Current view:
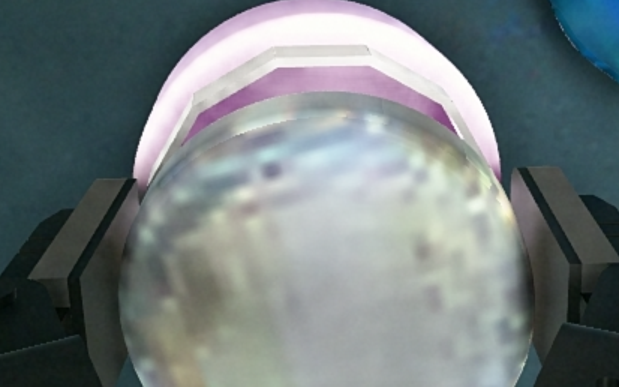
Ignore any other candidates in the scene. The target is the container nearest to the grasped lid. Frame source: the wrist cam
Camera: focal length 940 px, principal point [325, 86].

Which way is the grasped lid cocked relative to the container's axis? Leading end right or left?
Right

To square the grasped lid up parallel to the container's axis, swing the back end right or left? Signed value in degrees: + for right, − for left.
6

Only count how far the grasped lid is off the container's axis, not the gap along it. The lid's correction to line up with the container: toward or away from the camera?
Toward

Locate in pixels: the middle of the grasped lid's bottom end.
[326, 280]

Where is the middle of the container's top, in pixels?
[324, 226]

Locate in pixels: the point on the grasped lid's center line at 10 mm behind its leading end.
[326, 314]

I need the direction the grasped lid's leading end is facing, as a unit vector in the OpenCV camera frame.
[0.00, -0.29, 0.96]

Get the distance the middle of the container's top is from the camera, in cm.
14.5 cm

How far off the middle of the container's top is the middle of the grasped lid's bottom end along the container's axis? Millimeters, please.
3 mm

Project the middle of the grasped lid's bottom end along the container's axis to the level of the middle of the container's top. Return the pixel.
[325, 271]

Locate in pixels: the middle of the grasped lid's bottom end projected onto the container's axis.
[325, 234]

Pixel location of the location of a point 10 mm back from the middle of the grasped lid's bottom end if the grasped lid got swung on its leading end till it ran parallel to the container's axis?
[333, 312]
